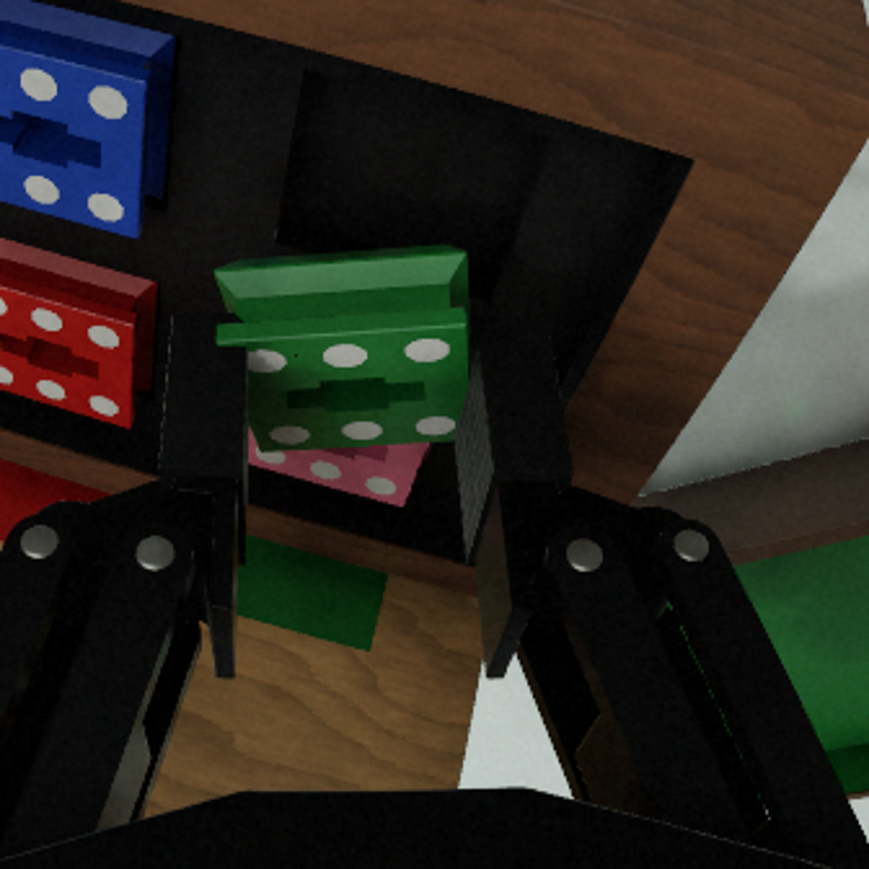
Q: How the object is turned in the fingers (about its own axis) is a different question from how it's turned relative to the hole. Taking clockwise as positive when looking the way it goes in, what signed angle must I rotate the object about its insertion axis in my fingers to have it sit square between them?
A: 10°
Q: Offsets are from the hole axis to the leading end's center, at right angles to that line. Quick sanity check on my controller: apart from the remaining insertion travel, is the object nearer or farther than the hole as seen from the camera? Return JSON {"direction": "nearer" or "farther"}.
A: {"direction": "farther"}
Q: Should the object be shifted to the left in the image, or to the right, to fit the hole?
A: It should be shifted to the right.
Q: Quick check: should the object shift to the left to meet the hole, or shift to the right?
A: It should shift to the right.
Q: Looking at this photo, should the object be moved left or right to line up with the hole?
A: It should be moved right.
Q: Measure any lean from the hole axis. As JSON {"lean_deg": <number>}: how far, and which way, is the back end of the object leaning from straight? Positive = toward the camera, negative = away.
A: {"lean_deg": -6}
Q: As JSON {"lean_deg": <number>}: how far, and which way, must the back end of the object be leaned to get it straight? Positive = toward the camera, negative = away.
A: {"lean_deg": 6}
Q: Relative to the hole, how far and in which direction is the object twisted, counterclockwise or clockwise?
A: It's twisted 15° counterclockwise.
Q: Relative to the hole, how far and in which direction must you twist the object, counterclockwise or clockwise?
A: Twist it 15° clockwise.
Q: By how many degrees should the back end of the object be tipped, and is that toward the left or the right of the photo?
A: 14°, toward the left.
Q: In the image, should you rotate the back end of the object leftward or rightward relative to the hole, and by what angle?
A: Leftward, 14°
